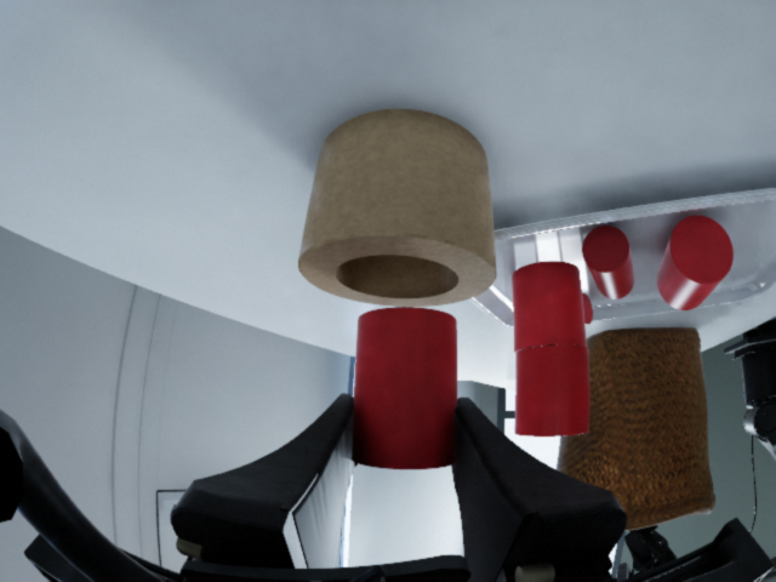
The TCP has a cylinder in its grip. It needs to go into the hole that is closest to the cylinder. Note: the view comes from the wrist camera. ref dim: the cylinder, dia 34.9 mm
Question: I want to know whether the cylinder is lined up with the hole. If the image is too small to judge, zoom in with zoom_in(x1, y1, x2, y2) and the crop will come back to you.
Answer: zoom_in(230, 200, 580, 550)
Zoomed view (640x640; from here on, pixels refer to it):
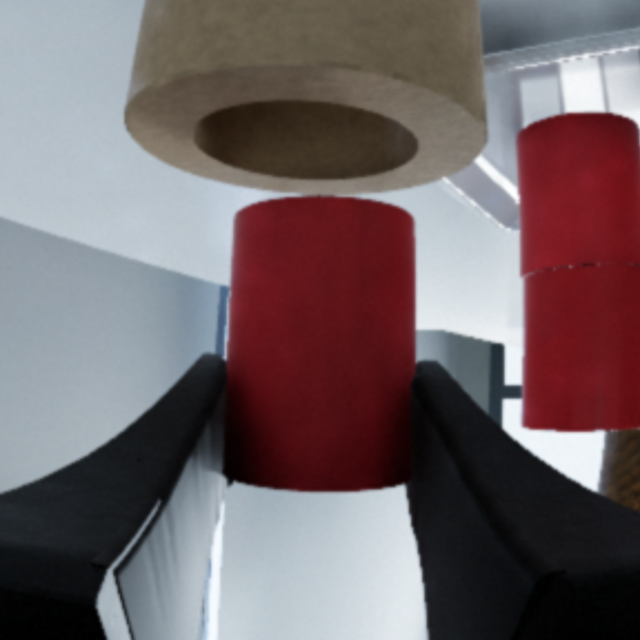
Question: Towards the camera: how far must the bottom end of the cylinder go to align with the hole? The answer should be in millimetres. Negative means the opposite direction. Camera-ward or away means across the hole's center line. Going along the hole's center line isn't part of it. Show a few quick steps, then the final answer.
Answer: Leading end at (324, 220), hole at (304, 146)
Gap along the axis ≈ 10.4 mm
Pushed straight in, it lands at (326, 169)
Its miss has a component of 21.9 px away from the camera
Scale that way ≈ 1.71 px/mm
Offset = 21.9 / 1.71 = 12.8 mm
Final answer: 12.8
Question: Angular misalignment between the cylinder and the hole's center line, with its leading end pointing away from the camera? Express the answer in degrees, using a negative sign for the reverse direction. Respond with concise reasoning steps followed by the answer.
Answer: If it were straight, the cylinder would be seen about 77° from end-on
It's seen about 75° from end-on
Its back end leans 77 - 75 = 2° towards the camera, so its leading end points away from the camera
Final answer: 2
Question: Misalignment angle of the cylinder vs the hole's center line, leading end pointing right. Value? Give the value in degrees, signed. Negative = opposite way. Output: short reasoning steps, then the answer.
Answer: Leading end at (324, 220)
30 mm back along its center line: (320, 376)
If it were straight, that would be at (315, 376)
The difference has a component of 5.0 px right
At about 5.42 px/mm, that's 5.0 / 5.42 = 0.9 mm
Its back end leans asin(0.9 / 30) = 2° that way, so its leading end points left
Final answer: -2
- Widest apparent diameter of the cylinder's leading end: 181 px
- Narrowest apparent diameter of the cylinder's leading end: 46 px
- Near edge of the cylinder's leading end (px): (327, 194)
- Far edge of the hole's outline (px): (304, 179)
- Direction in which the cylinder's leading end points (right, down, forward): [0.03, -0.94, 0.33]
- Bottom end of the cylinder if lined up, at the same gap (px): (301, 202)
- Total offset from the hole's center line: 13.5 mm
